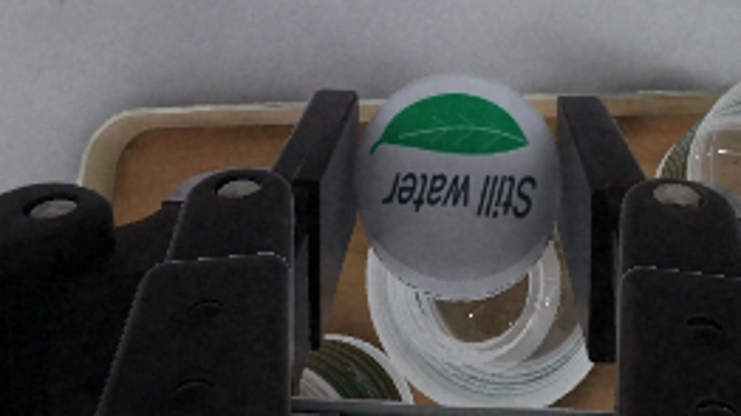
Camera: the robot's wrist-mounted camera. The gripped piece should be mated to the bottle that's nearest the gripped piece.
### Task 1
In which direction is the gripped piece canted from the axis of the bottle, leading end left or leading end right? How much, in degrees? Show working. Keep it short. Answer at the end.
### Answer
Leading end at [457, 195]
10 mm back along its center line: [457, 178]
If it were straight, that would be at [451, 189]
The difference has a component of 5.7 px right
At about 6.43 px/mm, that's 5.7 / 6.43 = 0.9 mm
Its tail end leans asin(0.9 / 10) = 5° that way, so its leading end points left
Answer: 5° left
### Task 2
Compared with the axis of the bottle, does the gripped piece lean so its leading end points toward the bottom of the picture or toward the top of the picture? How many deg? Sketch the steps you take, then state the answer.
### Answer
Leading end at [457, 195]
10 mm back along its center line: [457, 178]
If it were straight, that would be at [451, 189]
The difference has a component of 11.0 px toward the top of the picture
At about 6.71 px/mm, that's 11.0 / 6.71 = 1.6 mm
Its tail end leans asin(1.6 / 10) = 9° that way, so its leading end points toward the bottom of the picture
Answer: 9° down
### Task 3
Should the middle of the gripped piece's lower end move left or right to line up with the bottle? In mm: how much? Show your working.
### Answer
Leading end at [457, 195], bottle at [463, 277]
Gap along the axis ≈ 4.1 mm
Pushed straight on, it lands at [460, 197]
Its miss has a component of 1.5 px left
Scale that way ≈ 5.96 px/mm
Offset = 1.5 / 5.96 = 0.3 mm
Answer: 0.3 mm right
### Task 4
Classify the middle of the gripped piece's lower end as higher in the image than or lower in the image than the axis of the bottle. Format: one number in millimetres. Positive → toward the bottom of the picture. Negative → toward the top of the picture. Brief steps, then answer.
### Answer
Leading end at [457, 195], bottle at [463, 277]
Gap along the axis ≈ 4.1 mm
Pushed straight on, it lands at [460, 197]
Its miss has a component of 80.5 px toward the top of the picture
Scale that way ≈ 6.36 px/mm
Offset = 80.5 / 6.36 = 12.7 mm
Answer: -12.7
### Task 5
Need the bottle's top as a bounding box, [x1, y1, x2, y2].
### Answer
[386, 196, 541, 364]
